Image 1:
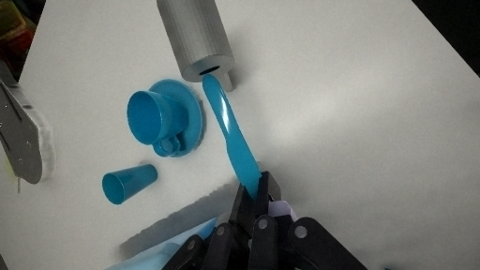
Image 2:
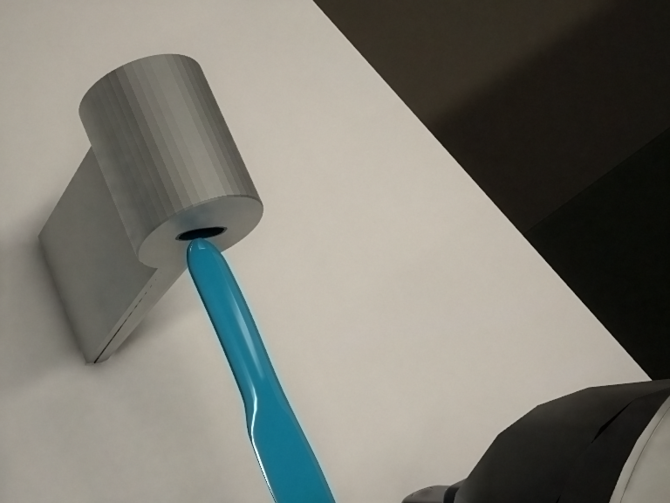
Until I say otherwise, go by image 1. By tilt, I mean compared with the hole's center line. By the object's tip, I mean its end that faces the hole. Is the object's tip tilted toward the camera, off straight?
Yes.

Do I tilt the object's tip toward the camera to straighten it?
No.

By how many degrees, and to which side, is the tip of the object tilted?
5° to the left

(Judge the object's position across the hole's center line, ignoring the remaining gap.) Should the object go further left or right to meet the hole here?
right
